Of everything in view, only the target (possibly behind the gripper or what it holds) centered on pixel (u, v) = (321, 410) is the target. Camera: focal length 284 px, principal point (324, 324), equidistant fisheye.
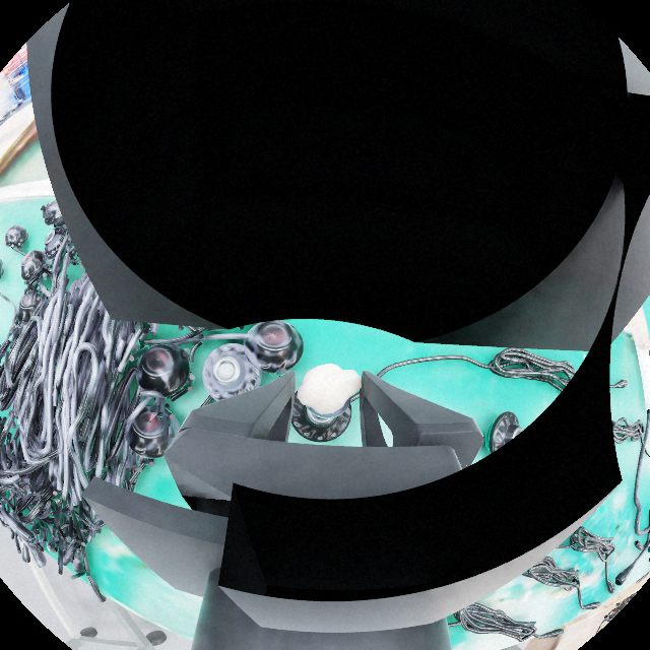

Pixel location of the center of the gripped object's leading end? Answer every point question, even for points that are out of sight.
(327, 394)
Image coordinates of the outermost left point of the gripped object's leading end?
(302, 394)
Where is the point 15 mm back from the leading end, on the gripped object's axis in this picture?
(328, 389)
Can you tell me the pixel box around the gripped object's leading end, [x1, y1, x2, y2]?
[302, 371, 351, 418]
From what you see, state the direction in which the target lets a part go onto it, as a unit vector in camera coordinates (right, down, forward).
[-0.07, 0.35, 0.93]
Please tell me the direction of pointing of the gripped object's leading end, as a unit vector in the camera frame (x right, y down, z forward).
[-0.02, 0.41, 0.91]
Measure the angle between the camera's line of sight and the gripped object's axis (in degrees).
10°
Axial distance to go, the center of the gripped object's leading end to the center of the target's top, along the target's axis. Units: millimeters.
Unclear when looking along the axis: probably 25 to 43 mm. A side view would settle it.
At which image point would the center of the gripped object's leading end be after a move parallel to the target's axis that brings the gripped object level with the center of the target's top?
(323, 399)
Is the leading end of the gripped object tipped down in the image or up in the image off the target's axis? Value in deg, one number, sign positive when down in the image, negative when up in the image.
+4
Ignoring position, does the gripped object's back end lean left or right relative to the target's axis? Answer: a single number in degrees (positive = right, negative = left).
-3
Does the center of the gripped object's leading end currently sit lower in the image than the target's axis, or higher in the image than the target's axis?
Higher
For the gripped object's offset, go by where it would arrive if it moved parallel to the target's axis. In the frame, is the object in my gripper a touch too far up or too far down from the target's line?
up
